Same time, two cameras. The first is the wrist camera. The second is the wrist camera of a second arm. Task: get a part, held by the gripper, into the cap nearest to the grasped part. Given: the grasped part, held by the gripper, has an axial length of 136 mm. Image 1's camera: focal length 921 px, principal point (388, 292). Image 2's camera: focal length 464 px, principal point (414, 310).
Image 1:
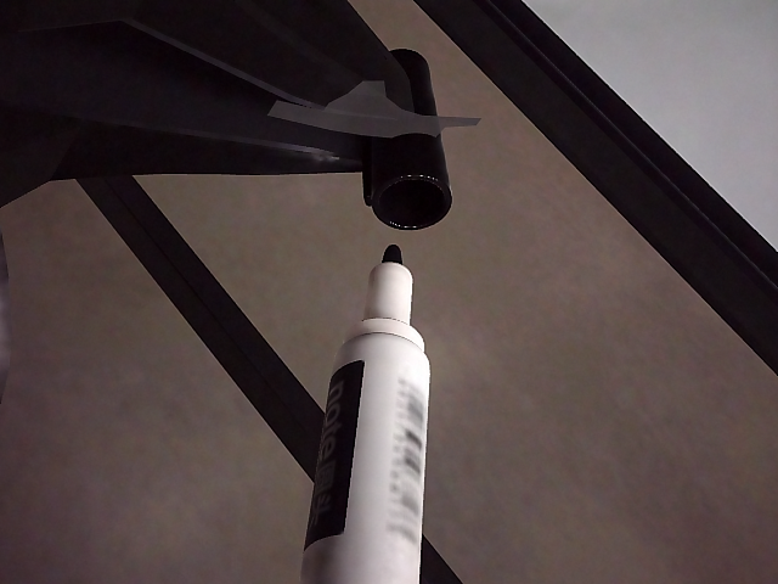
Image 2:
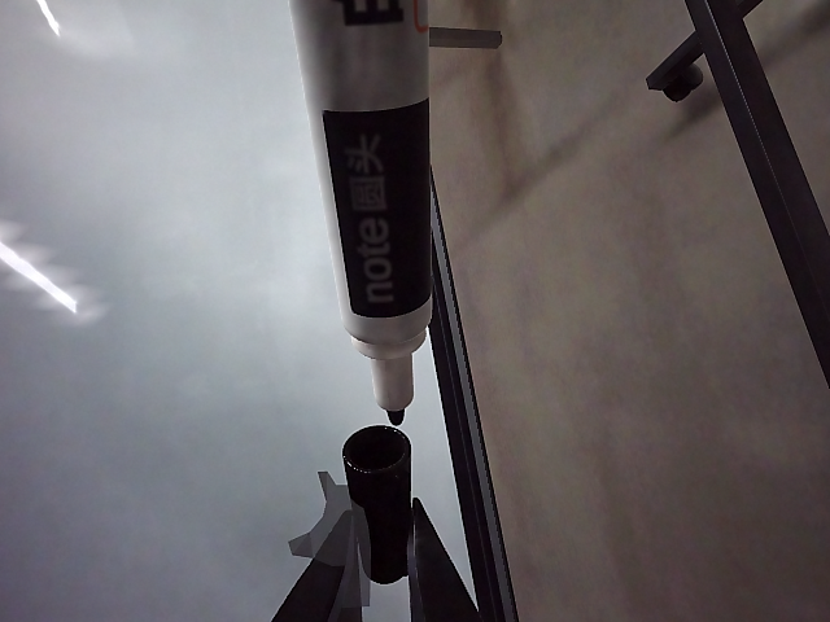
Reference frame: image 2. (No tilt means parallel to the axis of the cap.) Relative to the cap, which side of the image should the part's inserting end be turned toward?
Left

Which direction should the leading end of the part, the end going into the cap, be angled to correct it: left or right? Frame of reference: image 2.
left

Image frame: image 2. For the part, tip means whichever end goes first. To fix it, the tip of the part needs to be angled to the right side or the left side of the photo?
It needs to be angled to the left side.

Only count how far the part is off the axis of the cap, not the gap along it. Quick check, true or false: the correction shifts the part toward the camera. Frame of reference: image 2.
False

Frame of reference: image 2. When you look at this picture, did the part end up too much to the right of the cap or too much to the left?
right

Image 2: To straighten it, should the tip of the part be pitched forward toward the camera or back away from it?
The tip should be pitched forward toward the camera.

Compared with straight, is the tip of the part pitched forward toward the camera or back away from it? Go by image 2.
The tip is pitched back away from the camera.
